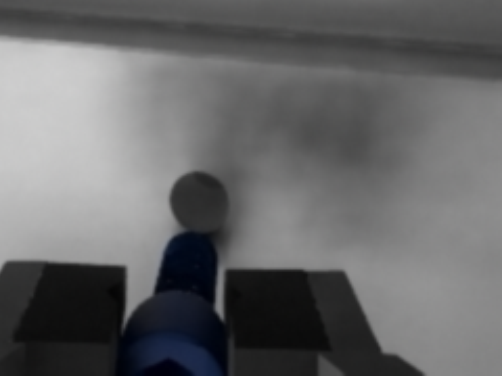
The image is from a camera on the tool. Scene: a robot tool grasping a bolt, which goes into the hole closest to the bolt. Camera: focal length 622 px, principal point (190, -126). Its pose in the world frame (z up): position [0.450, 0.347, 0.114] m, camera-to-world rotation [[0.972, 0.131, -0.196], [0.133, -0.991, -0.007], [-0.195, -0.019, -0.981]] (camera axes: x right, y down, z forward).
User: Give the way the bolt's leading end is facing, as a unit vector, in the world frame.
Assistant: [-0.10, -0.09, -0.99]
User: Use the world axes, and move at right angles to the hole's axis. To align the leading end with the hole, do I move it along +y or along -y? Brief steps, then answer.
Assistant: Move right ≈ -1.5 mm, along [0.98, -0.19, 0.00]
Move farther from the camera ≈ -7.6 mm, along [-0.19, -0.98, 0.00]
y: -1.5 × -0.19 + -7.6 × -0.98 = 7.7 mm
Answer: +y
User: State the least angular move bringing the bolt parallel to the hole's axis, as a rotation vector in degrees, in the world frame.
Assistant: [5, -6, 0]
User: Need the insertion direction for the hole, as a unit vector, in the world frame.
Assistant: [0.00, 0.00, -1.00]
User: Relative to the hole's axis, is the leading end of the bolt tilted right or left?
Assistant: Left
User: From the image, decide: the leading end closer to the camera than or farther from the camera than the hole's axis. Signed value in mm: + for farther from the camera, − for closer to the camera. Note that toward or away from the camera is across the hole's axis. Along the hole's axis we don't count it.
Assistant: 7.6
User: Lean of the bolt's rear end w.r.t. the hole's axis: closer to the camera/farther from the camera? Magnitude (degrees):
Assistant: 6° closer
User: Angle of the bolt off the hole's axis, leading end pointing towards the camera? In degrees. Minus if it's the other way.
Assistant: -6
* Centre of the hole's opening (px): (199, 202)
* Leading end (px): (190, 258)
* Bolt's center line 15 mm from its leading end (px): (180, 320)
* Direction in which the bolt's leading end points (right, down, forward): [0.08, 0.09, 0.99]
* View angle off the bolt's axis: 27°
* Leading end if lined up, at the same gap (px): (197, 207)
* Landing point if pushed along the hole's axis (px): (192, 253)
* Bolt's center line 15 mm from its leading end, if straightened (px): (167, 328)
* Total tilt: 8°
